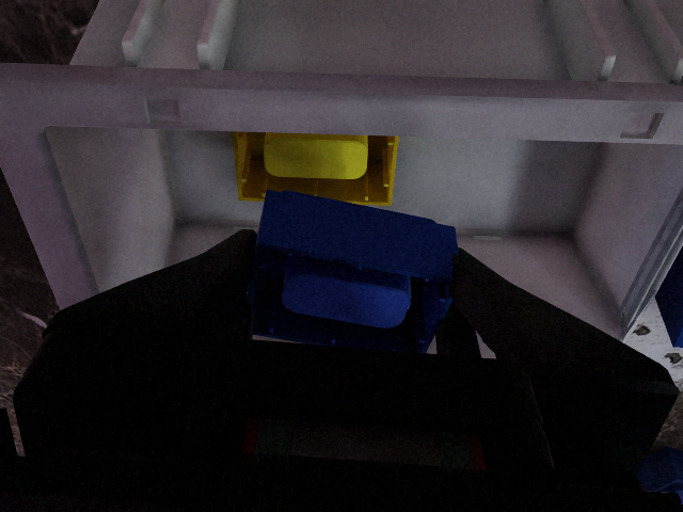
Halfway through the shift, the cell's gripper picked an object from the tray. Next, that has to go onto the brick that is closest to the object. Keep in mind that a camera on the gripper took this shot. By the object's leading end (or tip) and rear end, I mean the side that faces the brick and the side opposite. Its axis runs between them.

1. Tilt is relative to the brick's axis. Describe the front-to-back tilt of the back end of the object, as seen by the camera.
Leaning toward the camera

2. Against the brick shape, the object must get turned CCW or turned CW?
CCW

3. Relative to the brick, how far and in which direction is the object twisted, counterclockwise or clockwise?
It's twisted 11° clockwise.

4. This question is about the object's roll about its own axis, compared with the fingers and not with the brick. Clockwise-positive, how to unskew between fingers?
-8°

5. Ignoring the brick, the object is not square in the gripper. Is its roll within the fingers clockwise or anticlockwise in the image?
Clockwise

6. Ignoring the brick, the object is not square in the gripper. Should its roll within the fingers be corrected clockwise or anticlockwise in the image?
Anticlockwise

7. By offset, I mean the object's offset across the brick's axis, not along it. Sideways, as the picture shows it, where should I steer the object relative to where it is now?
Further left

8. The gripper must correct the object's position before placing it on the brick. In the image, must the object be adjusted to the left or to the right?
To the left
